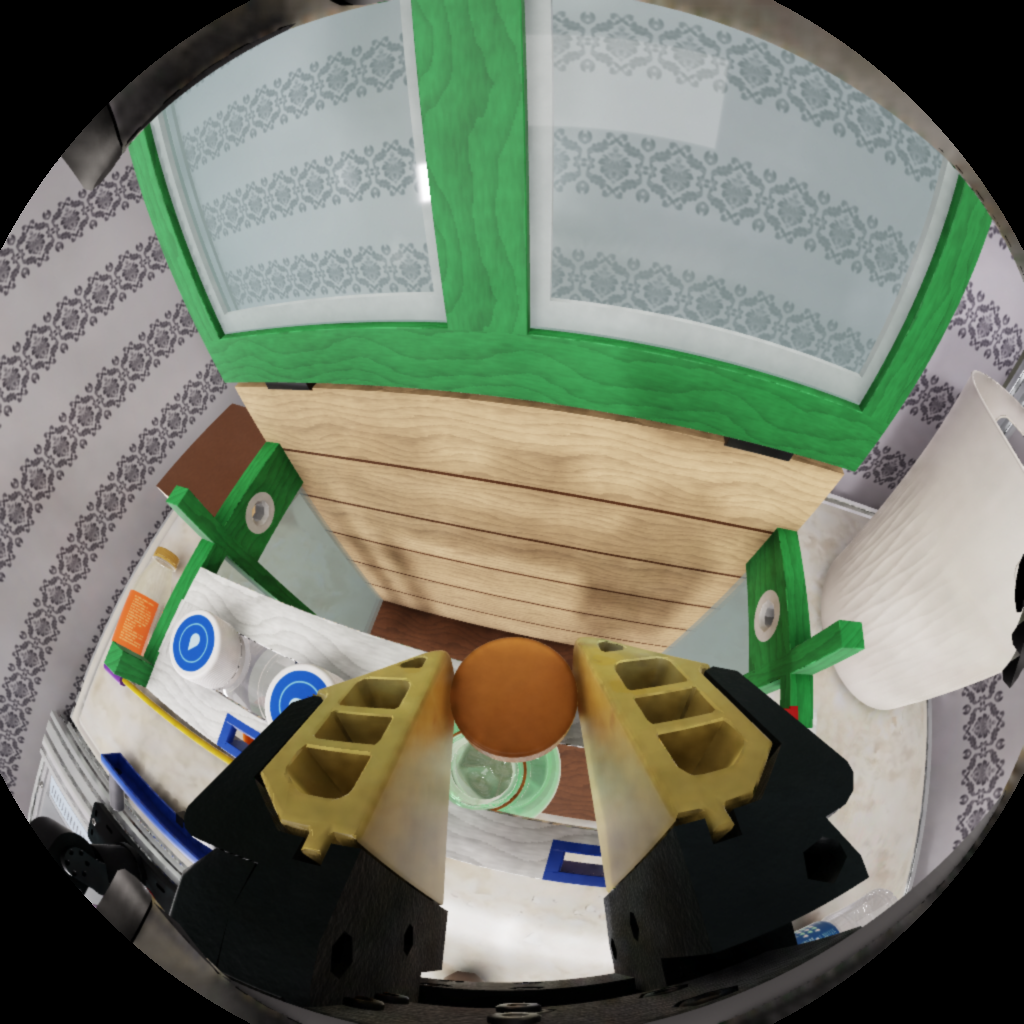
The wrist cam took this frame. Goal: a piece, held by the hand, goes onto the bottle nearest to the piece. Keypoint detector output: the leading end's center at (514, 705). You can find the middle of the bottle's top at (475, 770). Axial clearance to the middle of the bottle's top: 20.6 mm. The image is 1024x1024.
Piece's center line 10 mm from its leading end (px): (513, 696)
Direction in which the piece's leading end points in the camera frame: [0.03, 0.64, 0.77]
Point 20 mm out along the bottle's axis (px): (466, 773)
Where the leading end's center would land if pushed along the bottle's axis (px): (516, 713)
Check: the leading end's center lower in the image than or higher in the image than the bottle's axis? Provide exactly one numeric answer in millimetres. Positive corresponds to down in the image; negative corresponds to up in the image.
-18.1
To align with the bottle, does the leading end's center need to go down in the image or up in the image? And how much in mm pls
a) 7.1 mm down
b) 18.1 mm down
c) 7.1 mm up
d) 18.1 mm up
b
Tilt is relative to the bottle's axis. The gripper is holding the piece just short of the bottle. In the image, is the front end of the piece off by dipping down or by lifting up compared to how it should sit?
down
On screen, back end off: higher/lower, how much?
Higher, 4.6°
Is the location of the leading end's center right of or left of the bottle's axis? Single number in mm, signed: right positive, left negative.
12.0
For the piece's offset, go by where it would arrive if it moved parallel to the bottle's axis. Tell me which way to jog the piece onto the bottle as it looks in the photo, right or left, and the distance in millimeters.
Left, 12.0 millimeters
